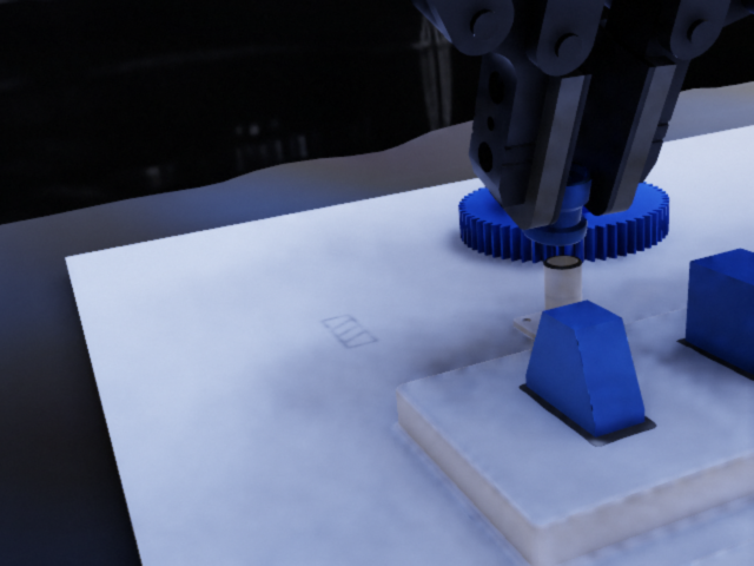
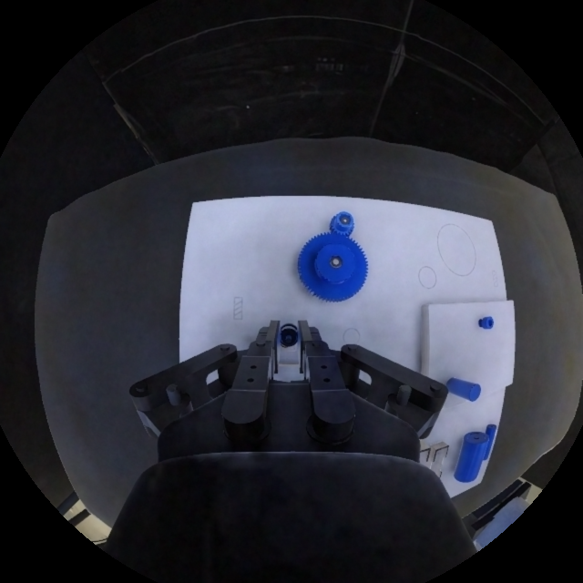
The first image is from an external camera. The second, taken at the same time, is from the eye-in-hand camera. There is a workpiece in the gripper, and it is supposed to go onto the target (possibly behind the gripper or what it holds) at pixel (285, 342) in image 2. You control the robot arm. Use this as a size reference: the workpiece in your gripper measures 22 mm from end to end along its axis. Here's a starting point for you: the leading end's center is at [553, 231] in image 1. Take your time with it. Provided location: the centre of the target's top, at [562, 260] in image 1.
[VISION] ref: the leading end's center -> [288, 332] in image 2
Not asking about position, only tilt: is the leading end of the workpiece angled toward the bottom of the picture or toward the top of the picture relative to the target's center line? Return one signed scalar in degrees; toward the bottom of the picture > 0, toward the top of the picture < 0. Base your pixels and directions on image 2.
-13
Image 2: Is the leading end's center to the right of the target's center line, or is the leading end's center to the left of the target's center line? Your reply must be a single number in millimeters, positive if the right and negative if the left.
2.9
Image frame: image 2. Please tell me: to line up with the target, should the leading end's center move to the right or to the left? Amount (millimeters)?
2.9 mm left
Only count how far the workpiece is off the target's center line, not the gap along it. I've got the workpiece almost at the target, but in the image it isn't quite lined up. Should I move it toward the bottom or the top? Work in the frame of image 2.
bottom
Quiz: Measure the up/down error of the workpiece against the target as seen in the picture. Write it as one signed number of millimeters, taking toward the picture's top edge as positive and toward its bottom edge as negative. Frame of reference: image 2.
+8.3 mm
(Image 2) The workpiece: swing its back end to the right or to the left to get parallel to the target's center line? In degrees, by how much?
1° left
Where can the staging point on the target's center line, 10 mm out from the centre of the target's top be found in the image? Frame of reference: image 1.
[561, 217]
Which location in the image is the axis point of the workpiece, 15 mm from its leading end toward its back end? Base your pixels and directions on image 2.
[288, 337]
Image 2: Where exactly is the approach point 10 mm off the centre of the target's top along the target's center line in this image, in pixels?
[284, 343]
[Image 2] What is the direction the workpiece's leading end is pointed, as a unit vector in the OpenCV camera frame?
[0.00, -0.08, 1.00]
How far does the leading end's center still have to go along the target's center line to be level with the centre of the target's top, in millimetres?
4.1 mm
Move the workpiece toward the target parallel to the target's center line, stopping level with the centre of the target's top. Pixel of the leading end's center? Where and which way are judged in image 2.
[289, 331]
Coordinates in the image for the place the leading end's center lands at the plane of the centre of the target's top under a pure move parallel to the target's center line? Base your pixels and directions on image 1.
[553, 248]
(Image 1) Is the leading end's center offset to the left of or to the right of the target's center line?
Left
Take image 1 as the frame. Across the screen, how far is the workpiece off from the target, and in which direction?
2.0 mm to the left
